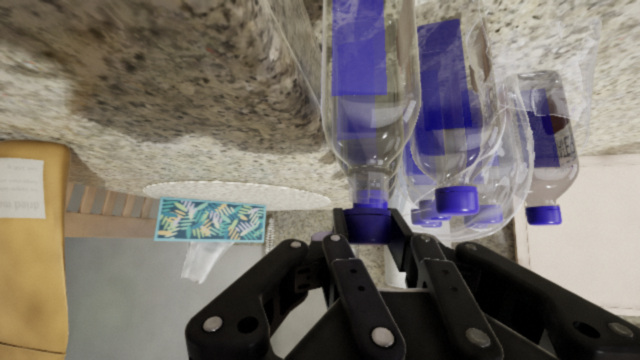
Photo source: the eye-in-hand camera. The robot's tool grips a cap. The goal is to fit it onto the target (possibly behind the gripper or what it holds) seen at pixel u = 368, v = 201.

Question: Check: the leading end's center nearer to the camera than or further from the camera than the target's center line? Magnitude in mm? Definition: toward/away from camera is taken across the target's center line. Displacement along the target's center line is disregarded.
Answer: Unclear from this view: probably between 8 mm nearer and 11 mm further. A closer look or another angle would help.

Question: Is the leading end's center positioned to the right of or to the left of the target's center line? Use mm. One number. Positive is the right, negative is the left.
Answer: -2

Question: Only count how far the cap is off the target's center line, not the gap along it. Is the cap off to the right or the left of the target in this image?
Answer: The left
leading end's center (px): (365, 211)
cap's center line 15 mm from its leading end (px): (366, 236)
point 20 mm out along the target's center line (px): (369, 232)
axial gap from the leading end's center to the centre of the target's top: 7 mm
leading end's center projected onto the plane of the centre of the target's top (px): (365, 200)
